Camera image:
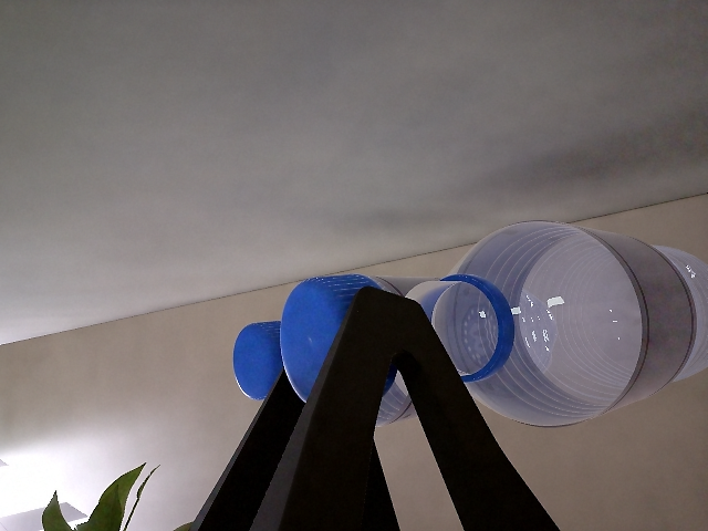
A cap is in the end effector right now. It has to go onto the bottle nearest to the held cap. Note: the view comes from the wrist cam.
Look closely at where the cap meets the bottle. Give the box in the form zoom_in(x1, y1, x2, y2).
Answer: zoom_in(240, 190, 490, 440)
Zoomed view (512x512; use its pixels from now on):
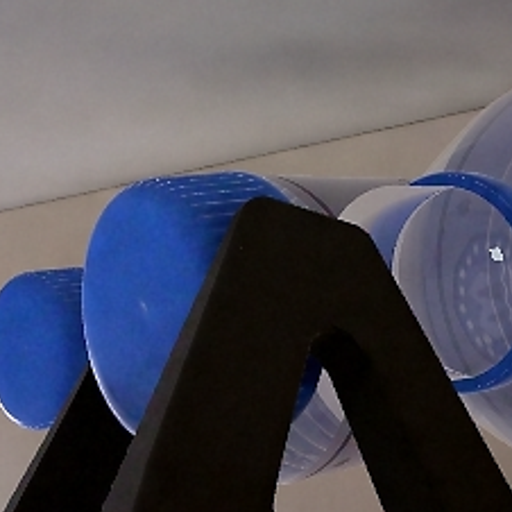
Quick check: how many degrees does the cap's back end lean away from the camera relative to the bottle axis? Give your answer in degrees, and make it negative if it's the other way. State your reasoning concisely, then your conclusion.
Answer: If it were straight, the cap would be seen about 47° from end-on
It's seen about 54° from end-on
Its back end leans 54 - 47 = 7° away from the camera, so its leading end points toward the camera
Answer: 7
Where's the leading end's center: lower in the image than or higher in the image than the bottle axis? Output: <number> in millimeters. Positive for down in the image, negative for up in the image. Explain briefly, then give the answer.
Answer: Leading end at [242, 302], bottle at [394, 286]
Gap along the axis ≈ 25.1 mm
Pushed straight on, it lands at [384, 291]
Its miss has a component of 4.3 px down in the image
Scale that way ≈ 7.9 px/mm
Offset = 4.3 / 7.9 = 0.5 mm
Answer: 0.5
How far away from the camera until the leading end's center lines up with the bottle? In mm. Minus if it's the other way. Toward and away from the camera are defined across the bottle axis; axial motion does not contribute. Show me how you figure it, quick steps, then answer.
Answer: Leading end at [242, 302], bottle at [394, 286]
Gap along the axis ≈ 25.1 mm
Pushed straight on, it lands at [384, 291]
Its miss has a component of 10.6 px away from the camera
Scale that way ≈ 6.16 px/mm
Offset = 10.6 / 6.16 = 1.7 mm
Answer: -1.7
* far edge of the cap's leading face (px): [172, 307]
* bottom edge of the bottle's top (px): [404, 389]
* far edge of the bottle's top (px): [319, 292]
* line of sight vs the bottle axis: 38°
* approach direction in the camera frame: [0.73, 0.04, 0.68]
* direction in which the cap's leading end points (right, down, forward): [0.81, -0.02, 0.58]
